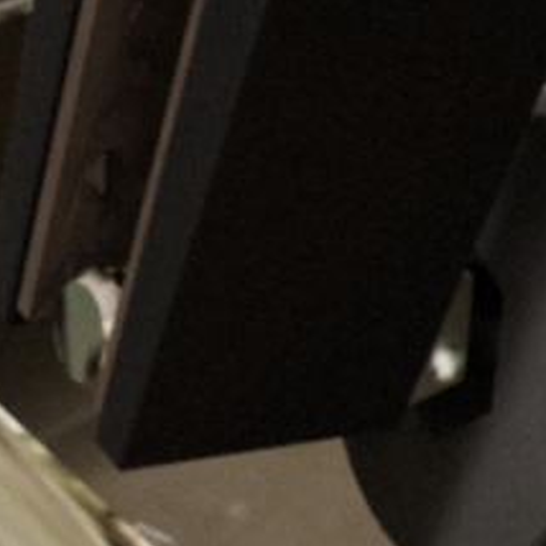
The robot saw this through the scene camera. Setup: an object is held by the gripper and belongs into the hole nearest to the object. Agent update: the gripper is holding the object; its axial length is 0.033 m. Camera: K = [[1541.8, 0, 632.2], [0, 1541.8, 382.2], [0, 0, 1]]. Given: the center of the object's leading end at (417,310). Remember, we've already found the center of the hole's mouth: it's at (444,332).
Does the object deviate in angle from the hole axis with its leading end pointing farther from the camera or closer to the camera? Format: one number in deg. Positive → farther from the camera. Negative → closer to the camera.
9
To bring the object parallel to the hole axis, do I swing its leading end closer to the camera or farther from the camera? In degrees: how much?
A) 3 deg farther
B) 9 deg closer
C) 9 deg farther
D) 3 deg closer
B
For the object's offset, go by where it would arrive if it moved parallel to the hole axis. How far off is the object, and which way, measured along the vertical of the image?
2 mm toward the top
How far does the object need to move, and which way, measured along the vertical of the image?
2 mm toward the bottom
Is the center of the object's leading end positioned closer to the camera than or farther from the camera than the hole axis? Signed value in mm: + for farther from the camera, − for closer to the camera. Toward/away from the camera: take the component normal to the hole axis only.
3
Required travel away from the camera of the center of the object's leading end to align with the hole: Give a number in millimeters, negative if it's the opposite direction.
-3
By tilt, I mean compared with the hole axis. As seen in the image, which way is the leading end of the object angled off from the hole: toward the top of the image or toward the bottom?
top
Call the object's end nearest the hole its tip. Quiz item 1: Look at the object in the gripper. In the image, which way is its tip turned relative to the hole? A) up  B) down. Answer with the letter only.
A
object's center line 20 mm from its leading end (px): (229,322)
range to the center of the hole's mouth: 14.2 cm
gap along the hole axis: 1 mm
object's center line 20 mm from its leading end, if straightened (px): (211,309)
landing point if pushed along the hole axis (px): (430,310)
